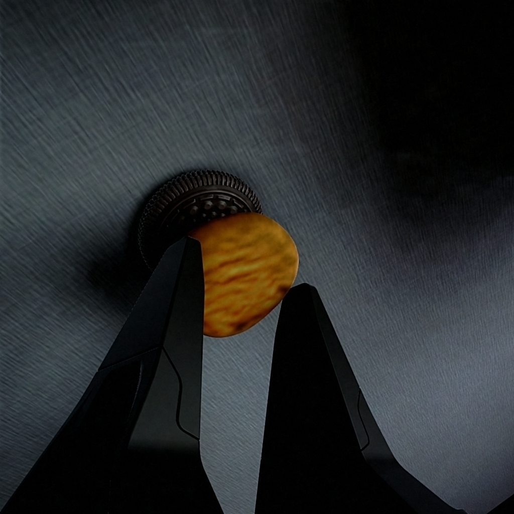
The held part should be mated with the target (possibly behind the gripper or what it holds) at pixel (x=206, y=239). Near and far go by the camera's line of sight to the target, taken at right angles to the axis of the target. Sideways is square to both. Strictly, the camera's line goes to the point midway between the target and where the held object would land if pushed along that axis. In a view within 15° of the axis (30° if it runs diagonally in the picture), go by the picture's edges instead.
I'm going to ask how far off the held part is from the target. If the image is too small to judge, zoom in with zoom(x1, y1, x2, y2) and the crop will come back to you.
zoom(110, 140, 330, 360)
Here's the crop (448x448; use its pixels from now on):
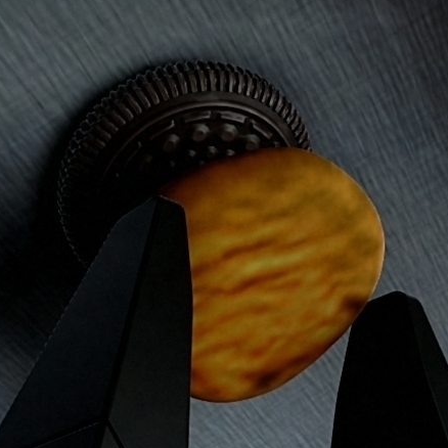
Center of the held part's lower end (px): (241, 270)
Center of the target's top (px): (196, 203)
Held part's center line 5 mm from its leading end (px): (254, 288)

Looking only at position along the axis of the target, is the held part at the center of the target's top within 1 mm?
No
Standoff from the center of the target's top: 17.1 mm
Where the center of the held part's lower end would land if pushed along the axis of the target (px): (205, 213)

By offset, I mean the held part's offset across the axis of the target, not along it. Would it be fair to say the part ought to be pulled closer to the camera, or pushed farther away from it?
pulled

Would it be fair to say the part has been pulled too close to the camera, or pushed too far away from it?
pushed

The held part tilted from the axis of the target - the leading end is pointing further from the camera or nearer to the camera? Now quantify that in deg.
0°
